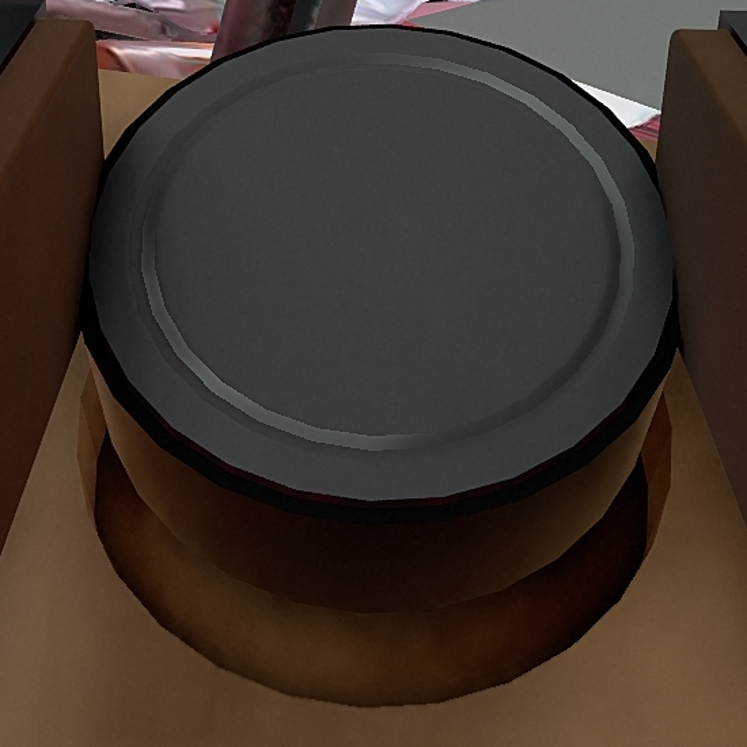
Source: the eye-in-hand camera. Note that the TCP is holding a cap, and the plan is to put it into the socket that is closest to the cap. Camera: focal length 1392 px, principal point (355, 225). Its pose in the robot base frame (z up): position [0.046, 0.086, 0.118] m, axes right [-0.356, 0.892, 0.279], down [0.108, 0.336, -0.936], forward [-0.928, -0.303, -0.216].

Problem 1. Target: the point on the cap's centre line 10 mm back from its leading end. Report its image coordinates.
(379, 275)

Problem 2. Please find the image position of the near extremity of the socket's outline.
(359, 707)

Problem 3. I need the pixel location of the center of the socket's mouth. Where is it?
(375, 412)

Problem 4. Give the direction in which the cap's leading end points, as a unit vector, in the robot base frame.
[-0.67, -0.05, -0.74]

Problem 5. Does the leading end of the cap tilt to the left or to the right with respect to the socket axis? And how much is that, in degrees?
0.3 degrees right

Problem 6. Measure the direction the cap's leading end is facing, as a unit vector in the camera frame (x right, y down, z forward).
[-0.01, 0.60, 0.80]

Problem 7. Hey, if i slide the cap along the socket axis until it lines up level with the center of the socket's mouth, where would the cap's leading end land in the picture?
(374, 390)

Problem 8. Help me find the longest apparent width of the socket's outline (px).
595

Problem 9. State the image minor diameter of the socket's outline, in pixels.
519

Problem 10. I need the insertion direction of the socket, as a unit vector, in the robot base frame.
[-0.66, -0.05, -0.75]

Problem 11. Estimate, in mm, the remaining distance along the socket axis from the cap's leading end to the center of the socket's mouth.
3.1 mm

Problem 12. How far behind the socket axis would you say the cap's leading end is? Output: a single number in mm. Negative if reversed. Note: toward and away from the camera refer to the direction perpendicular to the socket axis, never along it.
1.6

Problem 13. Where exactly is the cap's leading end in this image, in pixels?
(376, 365)

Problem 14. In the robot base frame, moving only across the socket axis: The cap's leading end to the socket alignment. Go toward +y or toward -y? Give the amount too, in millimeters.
0.8 mm +y
